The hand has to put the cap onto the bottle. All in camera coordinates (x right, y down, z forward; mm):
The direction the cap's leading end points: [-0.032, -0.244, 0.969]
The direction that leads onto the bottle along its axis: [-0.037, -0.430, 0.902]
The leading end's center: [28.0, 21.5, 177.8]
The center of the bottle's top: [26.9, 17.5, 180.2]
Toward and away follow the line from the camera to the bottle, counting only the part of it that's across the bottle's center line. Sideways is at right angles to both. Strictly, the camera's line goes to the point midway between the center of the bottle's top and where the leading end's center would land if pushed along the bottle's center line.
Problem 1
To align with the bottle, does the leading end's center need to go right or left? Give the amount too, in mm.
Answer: 0.1 mm left
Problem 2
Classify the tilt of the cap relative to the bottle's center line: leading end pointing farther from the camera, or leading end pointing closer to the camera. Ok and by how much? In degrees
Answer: 11° farther
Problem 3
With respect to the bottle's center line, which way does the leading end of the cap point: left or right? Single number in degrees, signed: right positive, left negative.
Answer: -3
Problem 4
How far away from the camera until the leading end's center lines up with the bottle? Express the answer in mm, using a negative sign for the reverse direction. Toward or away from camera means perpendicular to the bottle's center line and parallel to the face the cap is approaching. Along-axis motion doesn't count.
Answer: -2.7
